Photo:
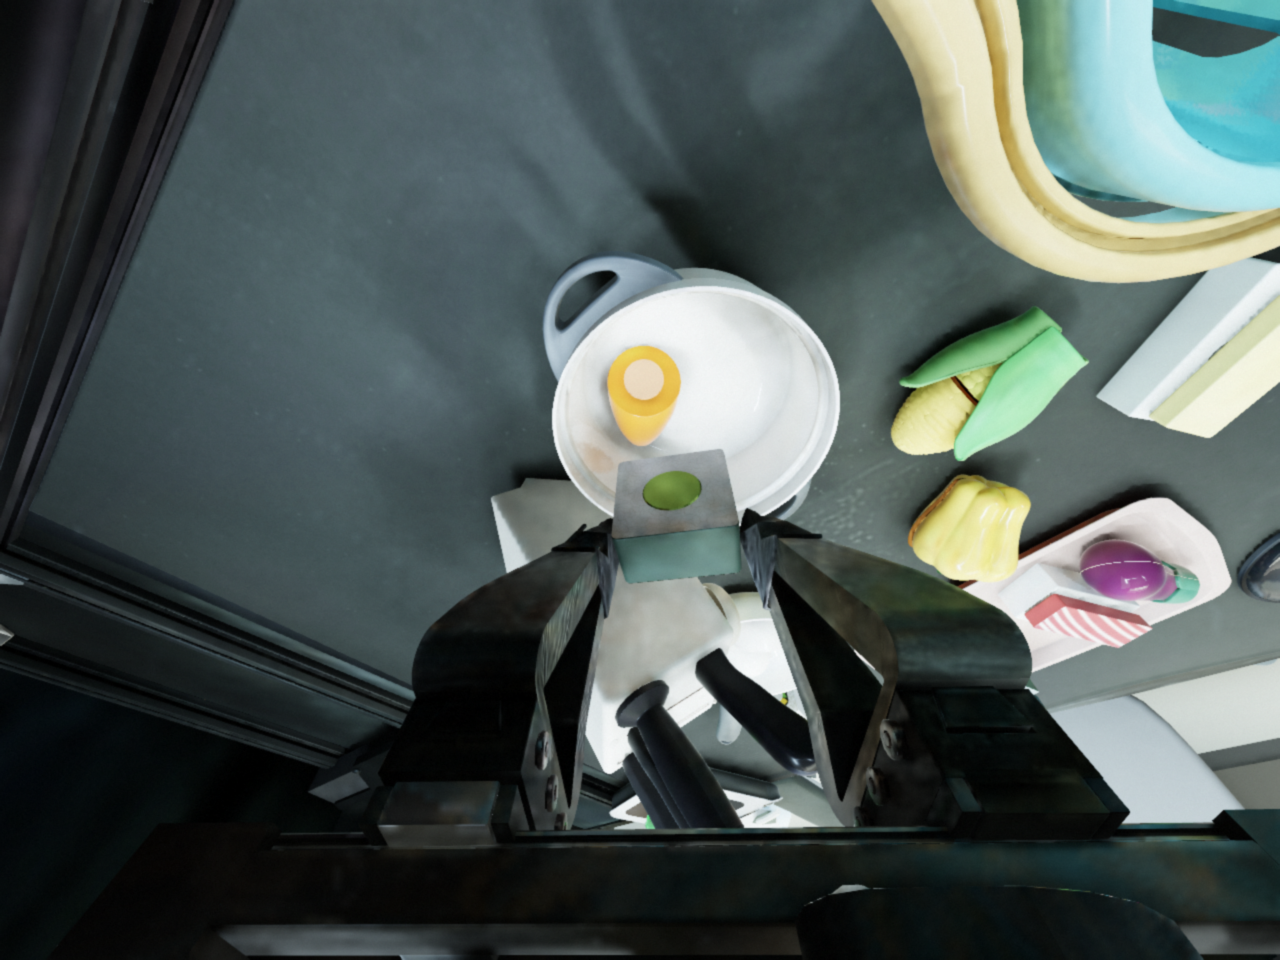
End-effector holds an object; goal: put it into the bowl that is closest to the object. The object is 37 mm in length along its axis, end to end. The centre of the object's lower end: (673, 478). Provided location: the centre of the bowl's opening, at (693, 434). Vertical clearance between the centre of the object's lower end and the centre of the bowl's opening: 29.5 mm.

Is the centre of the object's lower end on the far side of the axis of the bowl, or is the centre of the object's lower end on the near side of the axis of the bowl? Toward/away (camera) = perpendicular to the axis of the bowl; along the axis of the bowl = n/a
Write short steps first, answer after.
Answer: Leading end at (673, 478), bowl at (693, 434)
Gap along the axis ≈ 29.5 mm
Pushed straight in, it lands at (670, 434)
Its miss has a component of 3.1 px to the near side
Scale that way ≈ 2.06 px/mm
Offset = 3.1 / 2.06 = 1.5 mm
Final answer: Near side
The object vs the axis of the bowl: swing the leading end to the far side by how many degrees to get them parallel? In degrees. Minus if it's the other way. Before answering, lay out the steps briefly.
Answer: Leading end at (673, 478)
30 mm back along its center line: (677, 539)
If it were straight, that would be at (678, 538)
The difference has a component of 1.1 px to the far side
At about 2.3 px/mm, that's 1.1 / 2.3 = 0.5 mm
Its tail end leans asin(0.5 / 30) = 1° that way, so its leading end points to the near side
Final answer: 1
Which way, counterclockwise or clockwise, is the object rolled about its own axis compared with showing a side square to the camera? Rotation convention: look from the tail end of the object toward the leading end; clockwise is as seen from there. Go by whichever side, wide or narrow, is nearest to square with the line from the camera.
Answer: Counterclockwise
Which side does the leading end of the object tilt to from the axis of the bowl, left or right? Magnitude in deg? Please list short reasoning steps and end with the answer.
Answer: Leading end at (673, 478)
30 mm back along its center line: (677, 539)
If it were straight, that would be at (678, 538)
The difference has a component of 0.9 px left
At about 3.26 px/mm, that's 0.9 / 3.26 = 0.3 mm
Its tail end leans asin(0.3 / 30) = 1° that way, so its leading end points right
Final answer: Right, 1 deg
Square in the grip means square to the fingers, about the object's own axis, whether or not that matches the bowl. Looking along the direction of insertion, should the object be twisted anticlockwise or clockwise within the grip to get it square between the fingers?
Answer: clockwise
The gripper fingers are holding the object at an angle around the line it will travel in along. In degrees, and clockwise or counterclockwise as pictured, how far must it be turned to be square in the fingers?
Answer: 8 degrees, clockwise
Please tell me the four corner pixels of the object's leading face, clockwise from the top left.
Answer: (618, 462), (723, 447), (726, 493), (629, 505)
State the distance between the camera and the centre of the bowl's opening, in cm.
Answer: 18.5 cm
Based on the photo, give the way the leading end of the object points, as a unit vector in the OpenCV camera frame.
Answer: [0.02, -0.63, 0.78]
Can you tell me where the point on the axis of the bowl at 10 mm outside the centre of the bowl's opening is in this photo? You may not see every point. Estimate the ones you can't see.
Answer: (695, 448)
